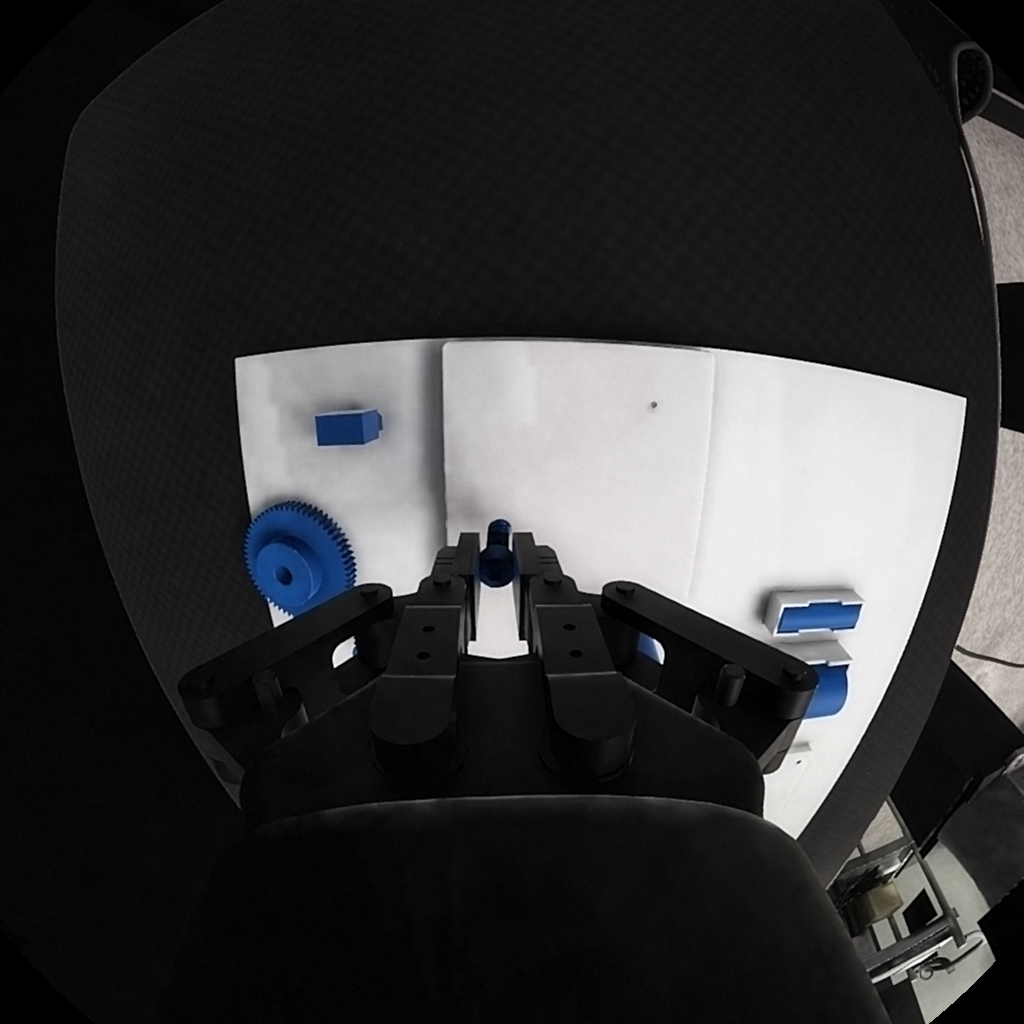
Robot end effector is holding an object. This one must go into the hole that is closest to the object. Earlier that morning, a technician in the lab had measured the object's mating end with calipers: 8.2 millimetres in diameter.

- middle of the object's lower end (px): (498, 528)
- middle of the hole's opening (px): (500, 529)
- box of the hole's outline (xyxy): [489, 518, 511, 539]
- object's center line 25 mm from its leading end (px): (496, 567)
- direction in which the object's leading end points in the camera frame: [0.01, -0.50, 0.86]
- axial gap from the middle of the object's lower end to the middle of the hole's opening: 11.0 mm
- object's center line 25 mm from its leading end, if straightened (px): (489, 554)
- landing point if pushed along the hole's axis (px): (501, 519)
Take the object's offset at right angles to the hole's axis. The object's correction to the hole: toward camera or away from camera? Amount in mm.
Away from camera, 4.4 mm.
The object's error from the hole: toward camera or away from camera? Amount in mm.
Toward camera, 4.4 mm.
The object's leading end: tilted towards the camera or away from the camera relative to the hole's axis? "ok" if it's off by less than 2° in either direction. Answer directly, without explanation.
towards
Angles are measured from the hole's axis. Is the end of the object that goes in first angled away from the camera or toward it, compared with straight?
toward
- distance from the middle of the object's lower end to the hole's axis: 4.5 mm
